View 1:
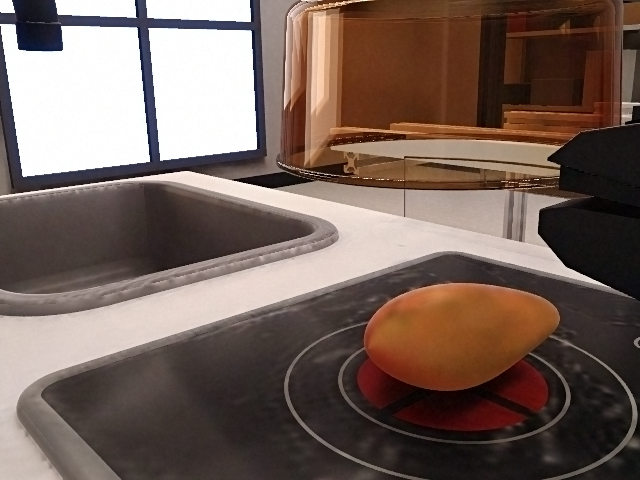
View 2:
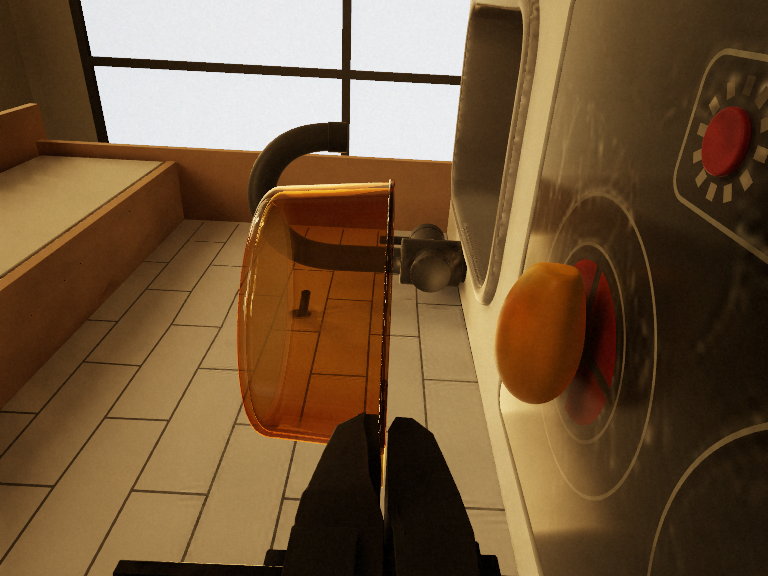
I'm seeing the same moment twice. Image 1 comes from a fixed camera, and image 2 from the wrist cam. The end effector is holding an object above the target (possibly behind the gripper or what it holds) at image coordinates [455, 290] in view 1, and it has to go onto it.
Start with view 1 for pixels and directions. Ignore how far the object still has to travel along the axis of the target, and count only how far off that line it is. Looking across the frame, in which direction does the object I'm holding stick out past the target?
To the left.

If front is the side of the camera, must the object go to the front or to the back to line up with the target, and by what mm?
To the front, 6.0 mm.
